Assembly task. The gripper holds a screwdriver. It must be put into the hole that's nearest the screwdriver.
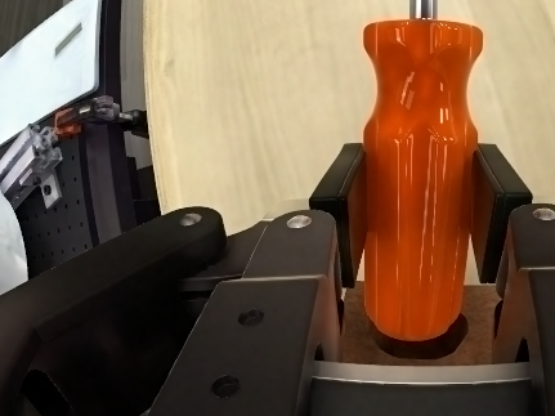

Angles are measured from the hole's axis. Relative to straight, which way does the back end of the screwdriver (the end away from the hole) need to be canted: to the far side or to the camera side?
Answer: Camera side
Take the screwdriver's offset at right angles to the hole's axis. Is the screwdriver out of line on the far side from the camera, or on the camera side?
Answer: On the camera side, 6.4 mm.
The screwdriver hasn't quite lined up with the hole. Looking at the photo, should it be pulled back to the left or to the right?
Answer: It should be pulled back to the right.
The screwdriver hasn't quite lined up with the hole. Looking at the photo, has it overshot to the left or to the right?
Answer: It has overshot to the left.
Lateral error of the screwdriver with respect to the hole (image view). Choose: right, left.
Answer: Left
